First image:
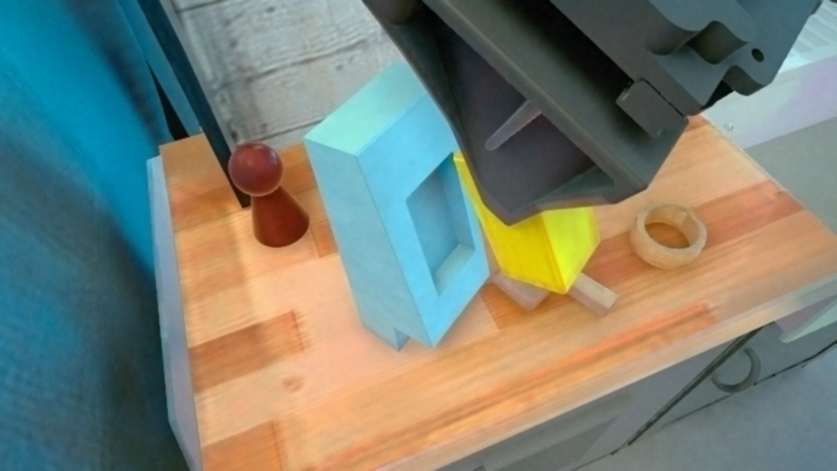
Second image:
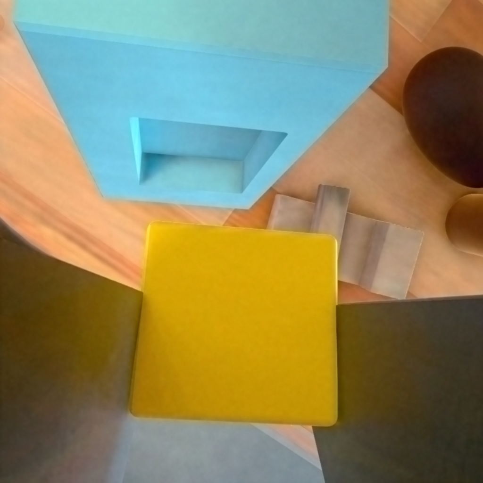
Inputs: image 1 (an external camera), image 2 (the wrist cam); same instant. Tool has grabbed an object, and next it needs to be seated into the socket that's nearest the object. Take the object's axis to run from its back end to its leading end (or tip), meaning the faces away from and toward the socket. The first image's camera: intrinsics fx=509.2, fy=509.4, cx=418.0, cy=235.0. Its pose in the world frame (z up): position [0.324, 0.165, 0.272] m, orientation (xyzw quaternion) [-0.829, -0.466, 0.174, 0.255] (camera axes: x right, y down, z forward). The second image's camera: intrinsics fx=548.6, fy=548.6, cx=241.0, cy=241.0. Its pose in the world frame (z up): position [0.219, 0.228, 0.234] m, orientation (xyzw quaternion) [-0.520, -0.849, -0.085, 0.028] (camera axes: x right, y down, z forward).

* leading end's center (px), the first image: x=500, y=196
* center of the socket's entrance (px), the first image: x=445, y=229
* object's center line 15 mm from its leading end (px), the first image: x=535, y=203
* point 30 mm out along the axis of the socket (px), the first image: x=504, y=252
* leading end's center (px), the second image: x=227, y=271
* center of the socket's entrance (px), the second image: x=198, y=164
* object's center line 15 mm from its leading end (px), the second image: x=222, y=346
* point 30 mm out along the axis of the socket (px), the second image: x=191, y=283
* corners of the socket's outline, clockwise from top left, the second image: x=129, y=116, x=289, y=132, x=241, y=193, x=139, y=185
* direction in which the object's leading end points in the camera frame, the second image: [0.05, -0.96, 0.29]
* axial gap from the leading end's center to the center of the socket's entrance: 28.0 mm
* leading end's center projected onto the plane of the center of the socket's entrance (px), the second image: x=234, y=136
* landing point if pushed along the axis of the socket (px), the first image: x=441, y=176
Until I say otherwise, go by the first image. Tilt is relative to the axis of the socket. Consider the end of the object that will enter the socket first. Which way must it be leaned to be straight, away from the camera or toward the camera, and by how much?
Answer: Toward the camera, 8°
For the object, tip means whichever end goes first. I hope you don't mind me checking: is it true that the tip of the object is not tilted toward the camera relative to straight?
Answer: Yes
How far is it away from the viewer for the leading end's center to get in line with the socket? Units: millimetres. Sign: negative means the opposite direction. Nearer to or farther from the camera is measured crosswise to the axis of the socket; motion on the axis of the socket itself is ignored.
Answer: 16.7
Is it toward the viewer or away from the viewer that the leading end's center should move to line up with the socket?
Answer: away
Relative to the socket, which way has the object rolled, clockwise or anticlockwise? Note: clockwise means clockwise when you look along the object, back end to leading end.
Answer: anticlockwise
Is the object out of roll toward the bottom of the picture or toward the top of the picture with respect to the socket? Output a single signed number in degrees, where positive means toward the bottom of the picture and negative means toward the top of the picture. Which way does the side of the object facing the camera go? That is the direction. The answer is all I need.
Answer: 3
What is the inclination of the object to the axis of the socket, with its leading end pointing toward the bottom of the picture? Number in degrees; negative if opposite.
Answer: 5
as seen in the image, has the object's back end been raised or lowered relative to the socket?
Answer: it's been raised.
